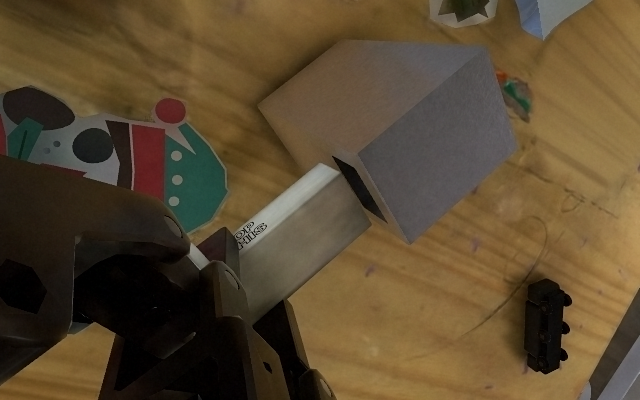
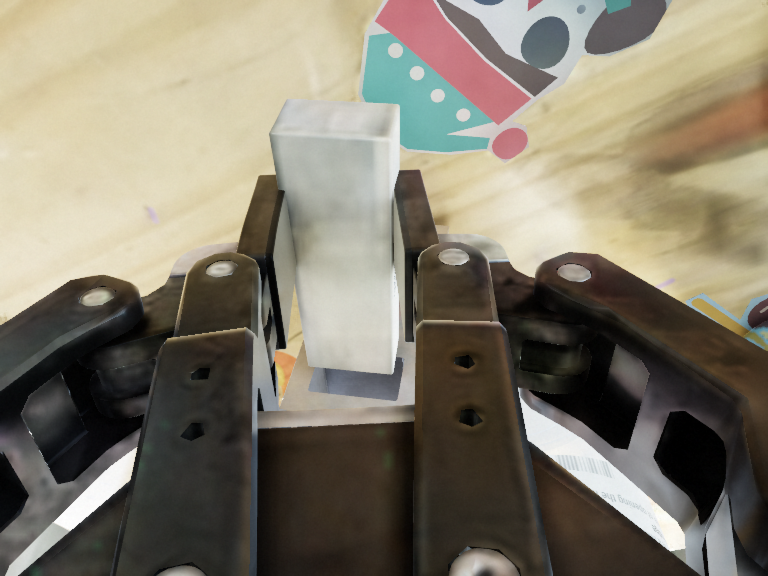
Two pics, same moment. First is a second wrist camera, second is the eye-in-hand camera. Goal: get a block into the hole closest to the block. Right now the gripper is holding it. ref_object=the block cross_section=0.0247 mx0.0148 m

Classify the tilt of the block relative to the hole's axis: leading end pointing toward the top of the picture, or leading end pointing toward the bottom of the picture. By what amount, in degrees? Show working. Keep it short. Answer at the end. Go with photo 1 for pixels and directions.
Leading end at [346, 193]
30 mm back along its center line: [279, 249]
If it were straight, that would be at [279, 249]
The difference has a component of 0.1 px toward the top of the picture
At about 2.99 px/mm, that's 0.1 / 2.99 = 0.0 mm
Its tail end leans asin(0.0 / 30) = 0° that way
Final answer: 0 degrees
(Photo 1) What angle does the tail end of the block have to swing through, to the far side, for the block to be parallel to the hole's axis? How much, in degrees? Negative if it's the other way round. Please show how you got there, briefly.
If it were straight, the block would be seen about 79° from end-on
It's seen about 76° from end-on
Its tail end leans 79 - 76 = 3° to the near side, so its leading end points to the far side
Final answer: 3
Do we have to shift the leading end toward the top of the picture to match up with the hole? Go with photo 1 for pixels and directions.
no
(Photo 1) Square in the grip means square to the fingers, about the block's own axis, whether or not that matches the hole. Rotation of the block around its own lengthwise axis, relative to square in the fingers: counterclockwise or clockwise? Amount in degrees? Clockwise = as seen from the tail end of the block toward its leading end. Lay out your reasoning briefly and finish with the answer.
Across its leading end, its midline runs from [330, 166] to [361, 218]
Square in the fingers, that would run from [327, 165] to [365, 219]
So it's rolled about 11° clockwise
Final answer: clockwise, 11 degrees
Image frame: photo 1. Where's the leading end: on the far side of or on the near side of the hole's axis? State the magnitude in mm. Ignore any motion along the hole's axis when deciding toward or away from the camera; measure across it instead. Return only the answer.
far side, 5.9 mm
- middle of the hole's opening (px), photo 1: [359, 189]
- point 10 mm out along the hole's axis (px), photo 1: [337, 208]
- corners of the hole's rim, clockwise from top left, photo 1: [330, 154], [354, 167], [388, 224], [363, 207]
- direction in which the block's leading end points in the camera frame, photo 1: [0.76, -0.63, 0.18]
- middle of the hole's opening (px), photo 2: [357, 374]
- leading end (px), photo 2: [354, 351]
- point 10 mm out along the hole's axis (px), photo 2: [354, 351]
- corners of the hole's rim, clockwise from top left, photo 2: [320, 349], [405, 357], [397, 401], [307, 391]
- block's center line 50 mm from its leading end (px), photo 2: [343, 215]
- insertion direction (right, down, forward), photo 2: [0.03, 0.73, 0.68]
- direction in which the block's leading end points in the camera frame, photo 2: [0.01, 0.71, 0.71]
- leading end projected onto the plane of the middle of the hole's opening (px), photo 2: [355, 358]
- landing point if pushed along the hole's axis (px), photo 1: [353, 187]
